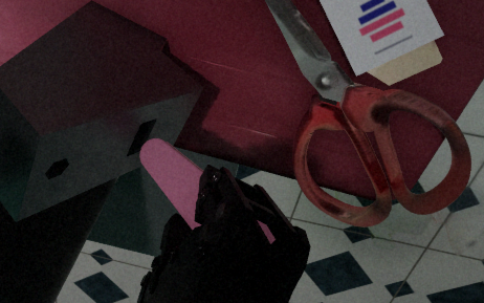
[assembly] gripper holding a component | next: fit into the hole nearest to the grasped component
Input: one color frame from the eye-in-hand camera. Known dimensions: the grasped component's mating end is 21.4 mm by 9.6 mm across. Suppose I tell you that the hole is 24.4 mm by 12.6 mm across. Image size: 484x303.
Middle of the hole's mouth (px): [141, 137]
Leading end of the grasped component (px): [147, 144]
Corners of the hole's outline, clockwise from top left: [140, 123], [157, 118], [142, 150], [125, 157]
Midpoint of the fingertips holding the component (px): [202, 200]
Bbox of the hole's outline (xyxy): [125, 118, 157, 157]
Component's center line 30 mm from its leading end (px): [184, 184]
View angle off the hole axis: 66 degrees
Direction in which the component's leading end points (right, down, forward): [-0.65, -0.62, 0.43]
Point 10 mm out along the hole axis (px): [153, 150]
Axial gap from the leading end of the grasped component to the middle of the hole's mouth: 5.9 mm
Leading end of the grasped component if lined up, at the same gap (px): [148, 145]
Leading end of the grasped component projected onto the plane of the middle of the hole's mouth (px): [140, 137]
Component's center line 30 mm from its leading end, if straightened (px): [186, 184]
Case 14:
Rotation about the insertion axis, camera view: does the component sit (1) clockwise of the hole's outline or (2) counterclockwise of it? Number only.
1
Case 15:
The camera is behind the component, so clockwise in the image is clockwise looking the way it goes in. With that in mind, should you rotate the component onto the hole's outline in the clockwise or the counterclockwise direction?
Rotate it in the counterclockwise direction.
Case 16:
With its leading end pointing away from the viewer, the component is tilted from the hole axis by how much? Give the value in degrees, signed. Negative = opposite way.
4
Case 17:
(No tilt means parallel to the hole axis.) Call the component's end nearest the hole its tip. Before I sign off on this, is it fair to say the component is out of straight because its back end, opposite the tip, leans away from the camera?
No
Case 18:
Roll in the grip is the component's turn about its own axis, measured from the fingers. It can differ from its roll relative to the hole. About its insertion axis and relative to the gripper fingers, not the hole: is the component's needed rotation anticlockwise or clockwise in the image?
anticlockwise
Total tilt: 4 degrees
